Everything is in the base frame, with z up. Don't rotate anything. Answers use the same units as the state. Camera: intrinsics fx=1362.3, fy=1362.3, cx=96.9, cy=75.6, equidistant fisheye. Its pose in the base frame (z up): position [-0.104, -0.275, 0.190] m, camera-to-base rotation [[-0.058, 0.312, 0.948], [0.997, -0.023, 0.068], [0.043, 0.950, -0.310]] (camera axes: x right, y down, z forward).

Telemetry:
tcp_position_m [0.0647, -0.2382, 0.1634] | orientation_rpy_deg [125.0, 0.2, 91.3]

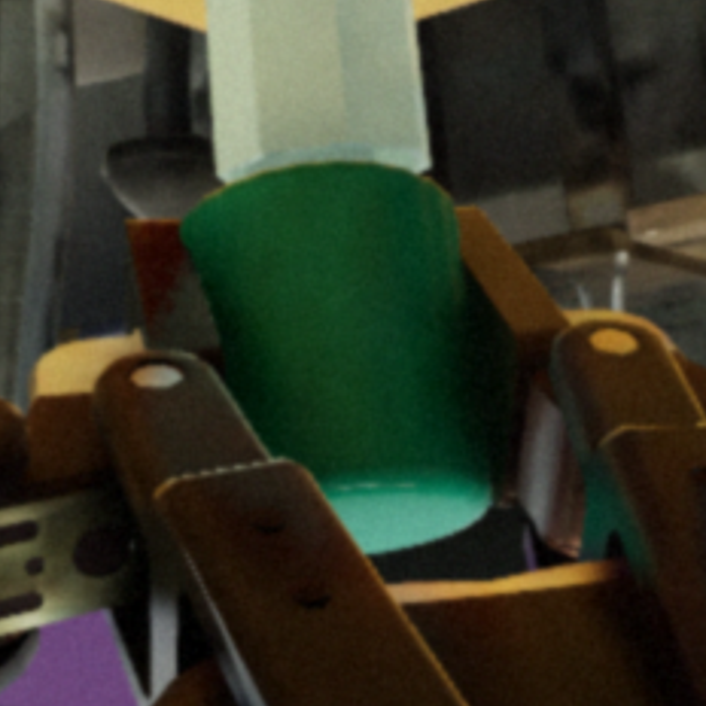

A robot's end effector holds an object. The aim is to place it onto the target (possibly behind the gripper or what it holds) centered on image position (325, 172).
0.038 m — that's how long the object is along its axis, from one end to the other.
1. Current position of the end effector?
[0.0647, -0.2382, 0.1634]

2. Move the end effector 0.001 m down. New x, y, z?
[0.0647, -0.2382, 0.1624]
